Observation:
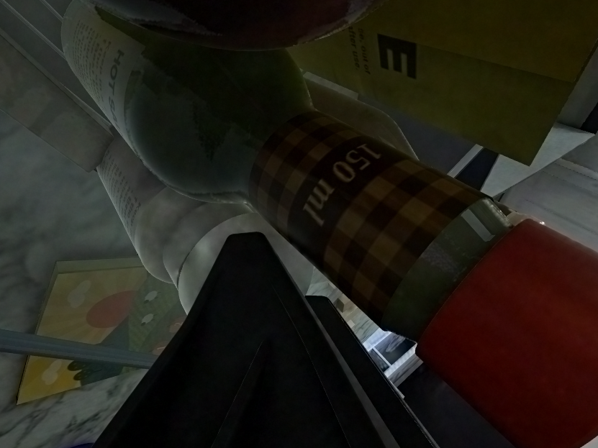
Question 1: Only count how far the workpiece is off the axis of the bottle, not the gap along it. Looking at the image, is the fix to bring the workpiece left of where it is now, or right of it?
The fix is to bring it left.
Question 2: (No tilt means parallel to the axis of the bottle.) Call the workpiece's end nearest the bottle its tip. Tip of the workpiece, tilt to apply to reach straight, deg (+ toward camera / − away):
9°
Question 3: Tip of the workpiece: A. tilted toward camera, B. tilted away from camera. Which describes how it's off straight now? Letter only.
B
